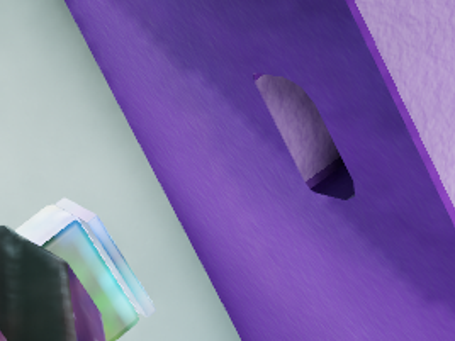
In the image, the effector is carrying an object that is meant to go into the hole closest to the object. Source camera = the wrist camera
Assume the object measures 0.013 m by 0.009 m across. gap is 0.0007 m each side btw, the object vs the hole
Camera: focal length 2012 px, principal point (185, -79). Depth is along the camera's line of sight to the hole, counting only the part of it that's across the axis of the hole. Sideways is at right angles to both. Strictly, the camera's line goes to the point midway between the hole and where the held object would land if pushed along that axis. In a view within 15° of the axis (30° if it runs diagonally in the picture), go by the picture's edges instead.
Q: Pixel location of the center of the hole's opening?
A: (306, 137)

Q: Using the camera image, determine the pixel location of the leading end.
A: (110, 252)

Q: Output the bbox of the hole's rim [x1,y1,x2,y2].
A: [252, 73, 354, 199]

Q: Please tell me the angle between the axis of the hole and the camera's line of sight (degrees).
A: 67

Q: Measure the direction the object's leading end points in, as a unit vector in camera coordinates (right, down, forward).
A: [0.76, -0.56, 0.32]

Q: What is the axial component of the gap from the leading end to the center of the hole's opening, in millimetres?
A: 24

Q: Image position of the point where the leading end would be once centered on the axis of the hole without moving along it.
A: (120, 271)

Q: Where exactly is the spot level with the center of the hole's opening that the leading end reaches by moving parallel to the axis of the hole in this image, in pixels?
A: (297, 119)

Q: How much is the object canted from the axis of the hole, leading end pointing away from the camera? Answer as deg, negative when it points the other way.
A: -5

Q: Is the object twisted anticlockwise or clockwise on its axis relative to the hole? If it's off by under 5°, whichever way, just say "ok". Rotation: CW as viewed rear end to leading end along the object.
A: ok

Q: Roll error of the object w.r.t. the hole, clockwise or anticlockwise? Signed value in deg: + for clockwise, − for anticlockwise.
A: 3

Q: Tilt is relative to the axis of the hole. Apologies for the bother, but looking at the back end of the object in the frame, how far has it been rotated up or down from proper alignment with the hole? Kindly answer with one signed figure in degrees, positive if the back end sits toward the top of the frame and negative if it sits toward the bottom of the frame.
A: -3°

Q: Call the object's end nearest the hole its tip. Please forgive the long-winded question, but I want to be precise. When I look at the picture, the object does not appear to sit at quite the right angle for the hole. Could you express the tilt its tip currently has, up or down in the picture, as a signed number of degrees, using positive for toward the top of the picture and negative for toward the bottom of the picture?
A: +3°

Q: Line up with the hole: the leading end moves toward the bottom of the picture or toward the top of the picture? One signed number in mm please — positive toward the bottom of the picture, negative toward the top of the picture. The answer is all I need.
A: 2

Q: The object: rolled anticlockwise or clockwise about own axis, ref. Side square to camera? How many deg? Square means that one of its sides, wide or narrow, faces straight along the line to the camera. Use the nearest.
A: 25° clockwise
